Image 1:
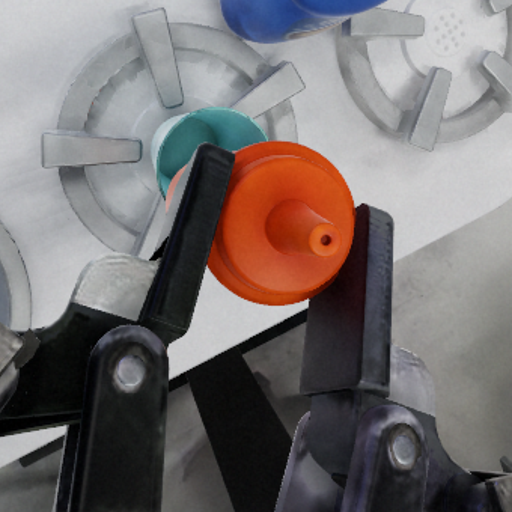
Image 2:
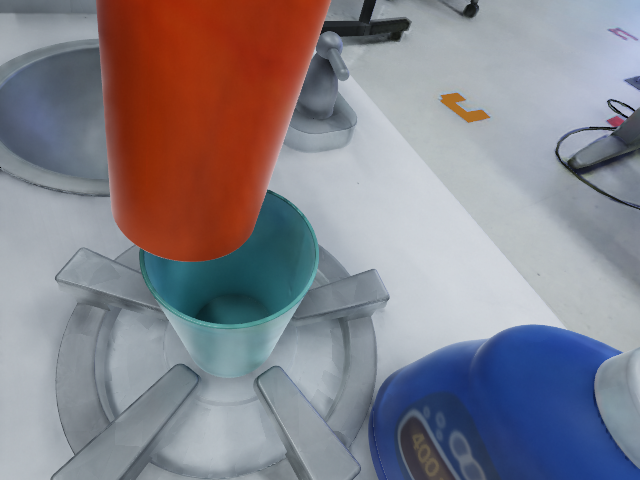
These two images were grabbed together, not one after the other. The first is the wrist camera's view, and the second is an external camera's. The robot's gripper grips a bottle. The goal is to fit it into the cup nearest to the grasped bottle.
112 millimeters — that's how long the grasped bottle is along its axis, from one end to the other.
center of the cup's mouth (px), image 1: (217, 167)
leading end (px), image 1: (211, 203)
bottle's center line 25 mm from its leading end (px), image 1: (223, 206)
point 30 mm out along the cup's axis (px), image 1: (238, 180)
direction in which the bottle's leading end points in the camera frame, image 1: [-0.17, 0.02, 0.99]
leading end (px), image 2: (188, 209)
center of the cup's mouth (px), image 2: (234, 245)
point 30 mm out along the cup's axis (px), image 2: (236, 166)
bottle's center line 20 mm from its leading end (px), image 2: (197, 148)
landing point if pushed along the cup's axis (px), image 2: (191, 229)
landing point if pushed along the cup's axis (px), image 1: (205, 198)
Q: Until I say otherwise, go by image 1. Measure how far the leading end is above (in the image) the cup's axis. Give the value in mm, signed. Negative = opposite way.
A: -12
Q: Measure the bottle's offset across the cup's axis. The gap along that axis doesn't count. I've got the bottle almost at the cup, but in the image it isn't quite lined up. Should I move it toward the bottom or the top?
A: top
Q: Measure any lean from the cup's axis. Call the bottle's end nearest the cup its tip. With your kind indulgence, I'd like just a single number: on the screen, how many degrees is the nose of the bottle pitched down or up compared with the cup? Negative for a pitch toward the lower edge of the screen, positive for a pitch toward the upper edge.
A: -9°
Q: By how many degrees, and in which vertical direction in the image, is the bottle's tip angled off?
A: 9° down
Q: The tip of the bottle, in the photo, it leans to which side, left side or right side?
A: right
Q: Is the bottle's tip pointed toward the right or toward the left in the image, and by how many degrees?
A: Toward the right, 4°
